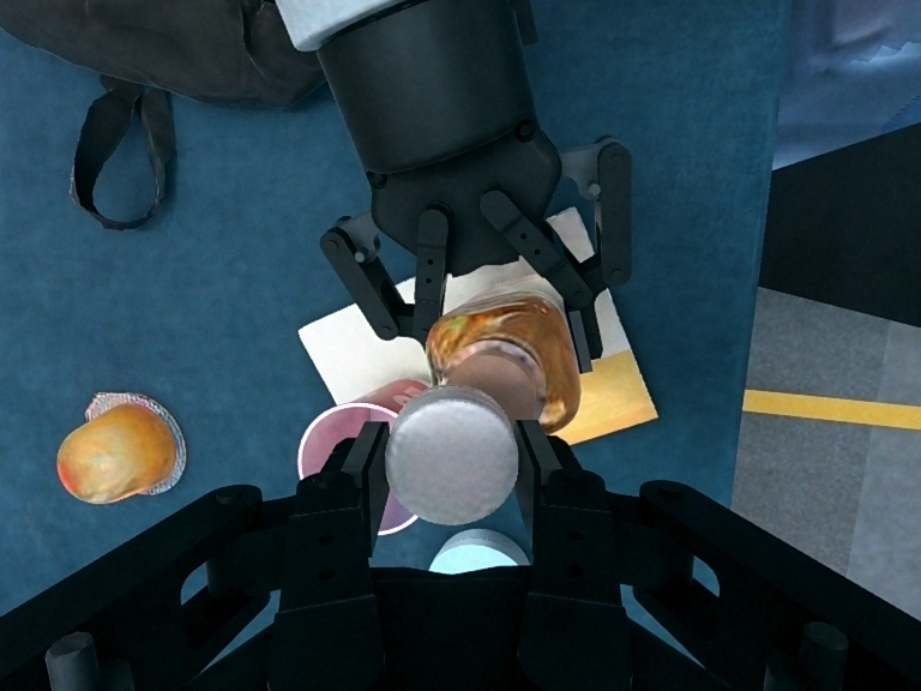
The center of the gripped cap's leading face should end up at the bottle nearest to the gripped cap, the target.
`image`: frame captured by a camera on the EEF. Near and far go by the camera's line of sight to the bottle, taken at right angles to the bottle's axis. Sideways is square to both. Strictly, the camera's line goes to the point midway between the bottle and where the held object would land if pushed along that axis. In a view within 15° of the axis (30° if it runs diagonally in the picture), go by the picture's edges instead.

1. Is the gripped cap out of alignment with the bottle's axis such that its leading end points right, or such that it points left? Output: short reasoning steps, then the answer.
Leading end at [452, 442]
10 mm back along its center line: [452, 455]
If it were straight, that would be at [444, 455]
The difference has a component of 6.4 px right
At about 3.37 px/mm, that's 6.4 / 3.37 = 1.9 mm
Its rear end leans asin(1.9 / 10) = 11° that way, so its leading end points left
Answer: left
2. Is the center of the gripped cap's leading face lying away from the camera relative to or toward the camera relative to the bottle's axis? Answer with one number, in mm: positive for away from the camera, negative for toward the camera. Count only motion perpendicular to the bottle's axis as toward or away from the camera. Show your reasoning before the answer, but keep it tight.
Leading end at [452, 442], bottle at [488, 401]
Gap along the axis ≈ 17.8 mm
Pushed straight on, it lands at [463, 422]
Its miss has a component of 30.9 px away from the camera
Scale that way ≈ 2.7 px/mm
Offset = 30.9 / 2.7 = 11.4 mm
Answer: 11.4
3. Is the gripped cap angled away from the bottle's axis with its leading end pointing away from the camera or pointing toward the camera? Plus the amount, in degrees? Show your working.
Leading end at [452, 442]
10 mm back along its center line: [452, 455]
If it were straight, that would be at [444, 455]
The difference has a component of 3.1 px toward the camera
At about 3.05 px/mm, that's 3.1 / 3.05 = 1.0 mm
Its rear end leans asin(1.0 / 10) = 6° that way, so its leading end points away from the camera
Answer: away, 6°
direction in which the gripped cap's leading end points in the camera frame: [-0.02, -0.20, 0.98]
